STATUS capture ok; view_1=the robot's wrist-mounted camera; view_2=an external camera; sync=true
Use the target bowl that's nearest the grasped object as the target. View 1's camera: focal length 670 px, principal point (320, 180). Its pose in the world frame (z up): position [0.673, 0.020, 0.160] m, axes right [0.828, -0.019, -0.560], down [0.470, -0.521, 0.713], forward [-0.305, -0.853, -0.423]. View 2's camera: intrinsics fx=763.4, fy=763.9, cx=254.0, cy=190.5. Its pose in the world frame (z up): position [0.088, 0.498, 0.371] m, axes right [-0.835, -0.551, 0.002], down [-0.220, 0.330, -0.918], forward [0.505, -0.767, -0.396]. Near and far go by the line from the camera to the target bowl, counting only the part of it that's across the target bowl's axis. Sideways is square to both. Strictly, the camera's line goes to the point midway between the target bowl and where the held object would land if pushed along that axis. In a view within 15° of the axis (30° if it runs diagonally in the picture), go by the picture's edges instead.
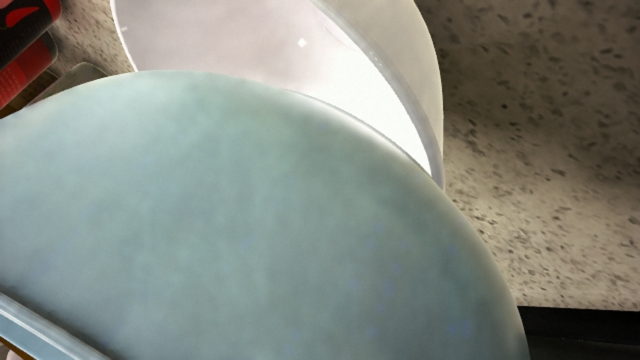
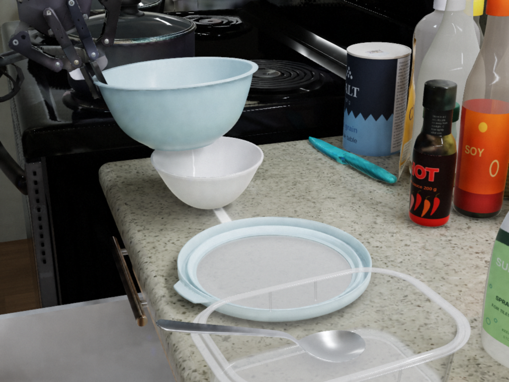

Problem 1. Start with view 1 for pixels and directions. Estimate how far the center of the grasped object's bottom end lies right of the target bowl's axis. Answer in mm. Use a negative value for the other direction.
30
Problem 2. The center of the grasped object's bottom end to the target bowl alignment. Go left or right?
left
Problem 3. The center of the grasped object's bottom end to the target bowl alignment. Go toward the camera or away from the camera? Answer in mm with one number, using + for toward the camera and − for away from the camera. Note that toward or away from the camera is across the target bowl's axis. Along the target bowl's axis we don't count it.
-16
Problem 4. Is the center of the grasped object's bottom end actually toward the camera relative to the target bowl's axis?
yes
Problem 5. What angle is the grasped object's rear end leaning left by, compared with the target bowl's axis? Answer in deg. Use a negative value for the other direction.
-6
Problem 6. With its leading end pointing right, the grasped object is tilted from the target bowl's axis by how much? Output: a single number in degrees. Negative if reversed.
-6
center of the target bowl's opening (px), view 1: (264, 110)
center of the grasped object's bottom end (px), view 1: (329, 182)
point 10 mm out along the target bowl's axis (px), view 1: (245, 131)
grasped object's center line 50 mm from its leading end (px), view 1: (240, 327)
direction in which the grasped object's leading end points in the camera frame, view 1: [0.48, -0.77, 0.42]
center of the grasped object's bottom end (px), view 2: (182, 141)
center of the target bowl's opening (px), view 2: (207, 156)
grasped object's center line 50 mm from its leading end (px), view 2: (178, 98)
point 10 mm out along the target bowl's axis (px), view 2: (207, 148)
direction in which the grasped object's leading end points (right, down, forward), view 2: [0.06, 0.94, 0.32]
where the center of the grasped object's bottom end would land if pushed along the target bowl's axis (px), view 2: (182, 151)
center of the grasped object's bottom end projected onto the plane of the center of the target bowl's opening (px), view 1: (352, 152)
